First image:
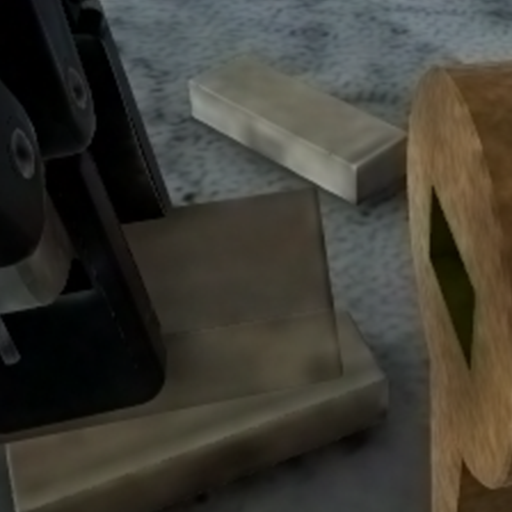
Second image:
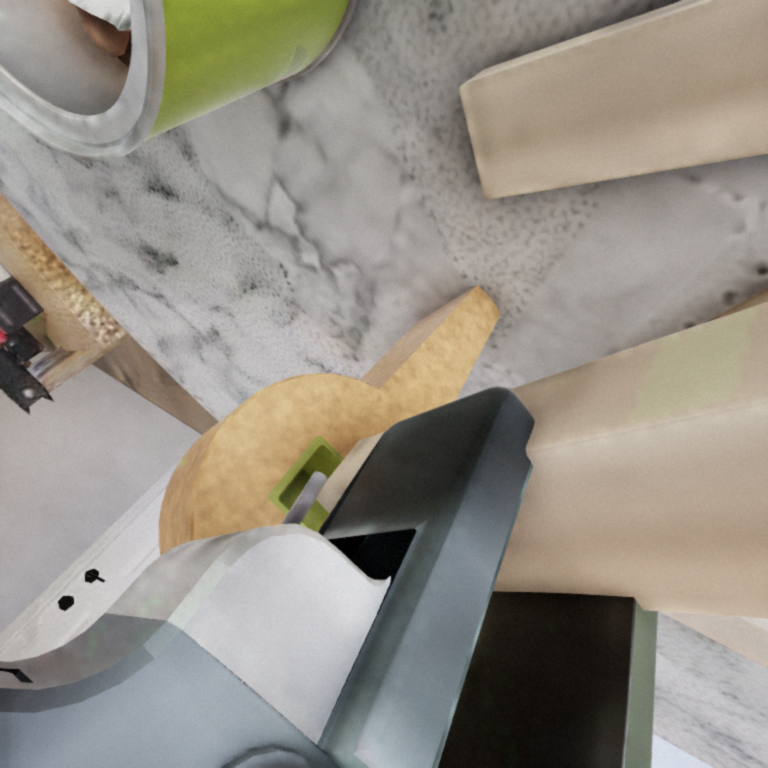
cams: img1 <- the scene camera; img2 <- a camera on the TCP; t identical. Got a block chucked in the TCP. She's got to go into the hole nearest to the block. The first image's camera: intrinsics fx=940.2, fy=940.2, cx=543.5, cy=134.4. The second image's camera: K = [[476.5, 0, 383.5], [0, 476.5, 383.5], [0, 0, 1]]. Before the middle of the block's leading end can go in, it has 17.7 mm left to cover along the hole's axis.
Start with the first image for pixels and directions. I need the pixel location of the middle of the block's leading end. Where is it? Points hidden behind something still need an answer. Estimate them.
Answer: (330, 278)
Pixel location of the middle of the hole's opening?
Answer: (450, 273)
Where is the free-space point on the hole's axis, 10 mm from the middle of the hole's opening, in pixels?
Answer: (383, 284)
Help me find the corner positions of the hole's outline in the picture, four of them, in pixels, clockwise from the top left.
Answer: (431, 181), (475, 293), (470, 373), (429, 257)
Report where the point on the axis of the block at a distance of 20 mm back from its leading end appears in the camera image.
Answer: (182, 303)
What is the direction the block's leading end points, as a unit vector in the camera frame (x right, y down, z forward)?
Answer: [0.96, -0.14, 0.24]
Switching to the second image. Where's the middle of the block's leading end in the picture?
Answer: (379, 515)
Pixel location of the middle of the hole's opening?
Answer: (342, 510)
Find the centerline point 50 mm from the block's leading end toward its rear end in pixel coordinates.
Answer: (667, 478)
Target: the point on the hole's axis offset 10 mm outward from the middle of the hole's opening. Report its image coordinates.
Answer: (366, 506)
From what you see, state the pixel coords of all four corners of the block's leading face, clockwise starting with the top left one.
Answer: (358, 438), (437, 531), (402, 595), (311, 497)
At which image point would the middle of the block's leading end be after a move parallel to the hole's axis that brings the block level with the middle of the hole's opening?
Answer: (335, 520)
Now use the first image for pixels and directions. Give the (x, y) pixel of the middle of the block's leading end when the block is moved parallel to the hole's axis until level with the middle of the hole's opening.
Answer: (450, 259)
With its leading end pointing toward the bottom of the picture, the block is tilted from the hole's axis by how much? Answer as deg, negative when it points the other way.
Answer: -0.8
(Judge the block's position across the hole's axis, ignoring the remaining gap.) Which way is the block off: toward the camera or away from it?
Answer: Toward the camera, 2 mm.
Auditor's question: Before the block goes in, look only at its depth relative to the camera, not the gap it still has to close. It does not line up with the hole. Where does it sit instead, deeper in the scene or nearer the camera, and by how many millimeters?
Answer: Nearer the camera, 2 mm
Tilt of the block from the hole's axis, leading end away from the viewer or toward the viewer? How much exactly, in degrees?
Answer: toward, 4.7°
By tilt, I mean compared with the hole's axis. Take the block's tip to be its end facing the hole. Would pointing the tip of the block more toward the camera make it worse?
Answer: Yes
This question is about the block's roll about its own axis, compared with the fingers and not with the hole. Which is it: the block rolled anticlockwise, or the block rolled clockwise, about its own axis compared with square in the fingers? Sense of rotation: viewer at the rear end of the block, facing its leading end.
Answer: clockwise
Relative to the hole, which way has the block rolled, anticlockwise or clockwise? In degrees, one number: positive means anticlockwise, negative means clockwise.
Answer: -2.8
